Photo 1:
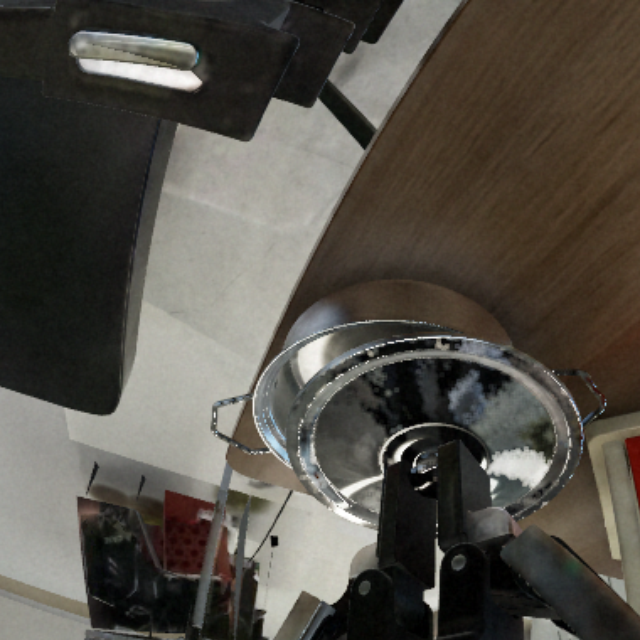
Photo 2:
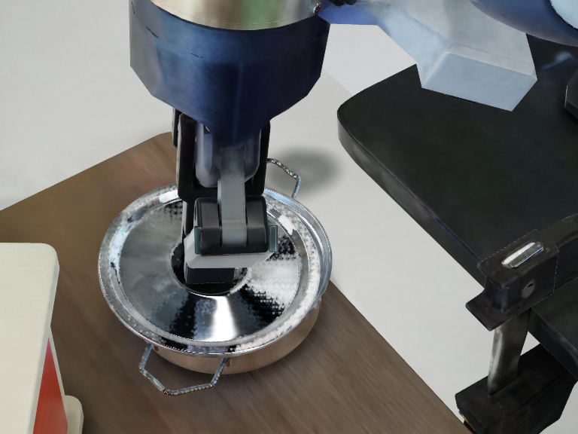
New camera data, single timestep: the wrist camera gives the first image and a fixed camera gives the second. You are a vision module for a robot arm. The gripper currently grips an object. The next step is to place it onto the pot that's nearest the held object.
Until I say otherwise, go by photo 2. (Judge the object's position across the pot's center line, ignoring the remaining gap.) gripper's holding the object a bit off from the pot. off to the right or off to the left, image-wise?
to the left

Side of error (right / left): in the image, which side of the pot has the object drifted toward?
Left

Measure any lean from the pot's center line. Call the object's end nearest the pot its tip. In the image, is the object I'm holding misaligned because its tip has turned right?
No

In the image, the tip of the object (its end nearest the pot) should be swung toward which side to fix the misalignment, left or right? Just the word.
right

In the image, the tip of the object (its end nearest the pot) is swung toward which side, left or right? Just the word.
left

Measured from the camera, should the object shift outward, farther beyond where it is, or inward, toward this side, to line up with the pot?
Outward

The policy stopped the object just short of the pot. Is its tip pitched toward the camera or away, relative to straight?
Its tip is pitched away from the camera.
